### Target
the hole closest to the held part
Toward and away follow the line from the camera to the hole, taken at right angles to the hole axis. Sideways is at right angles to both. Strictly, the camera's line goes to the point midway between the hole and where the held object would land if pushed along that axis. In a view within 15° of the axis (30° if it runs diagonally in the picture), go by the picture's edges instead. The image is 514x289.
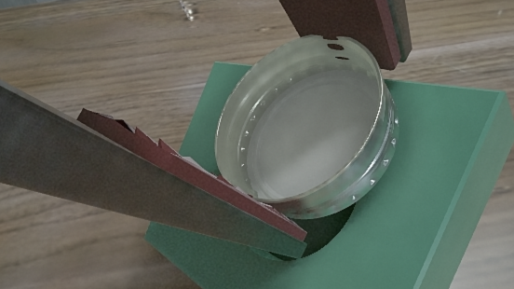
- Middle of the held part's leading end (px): (315, 142)
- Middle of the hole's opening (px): (286, 181)
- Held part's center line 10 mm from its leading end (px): (295, 122)
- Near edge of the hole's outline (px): (348, 219)
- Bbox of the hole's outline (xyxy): [228, 107, 361, 260]
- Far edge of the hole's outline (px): (239, 153)
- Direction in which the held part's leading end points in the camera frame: [0.57, 0.34, 0.74]
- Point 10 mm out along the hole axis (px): (262, 170)
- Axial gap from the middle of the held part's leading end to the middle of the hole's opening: 5.1 mm
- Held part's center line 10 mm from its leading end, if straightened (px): (291, 127)
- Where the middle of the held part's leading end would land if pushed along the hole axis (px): (325, 149)
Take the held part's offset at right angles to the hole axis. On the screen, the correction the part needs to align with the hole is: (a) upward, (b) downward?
(b) downward
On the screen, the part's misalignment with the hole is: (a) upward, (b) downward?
(a) upward
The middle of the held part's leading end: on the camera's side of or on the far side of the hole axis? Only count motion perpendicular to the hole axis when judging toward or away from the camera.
Camera's side
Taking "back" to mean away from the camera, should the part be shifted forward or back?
back
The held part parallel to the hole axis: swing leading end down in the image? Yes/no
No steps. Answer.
No
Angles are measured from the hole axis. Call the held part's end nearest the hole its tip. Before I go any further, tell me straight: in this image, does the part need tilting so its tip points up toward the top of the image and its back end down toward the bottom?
Yes
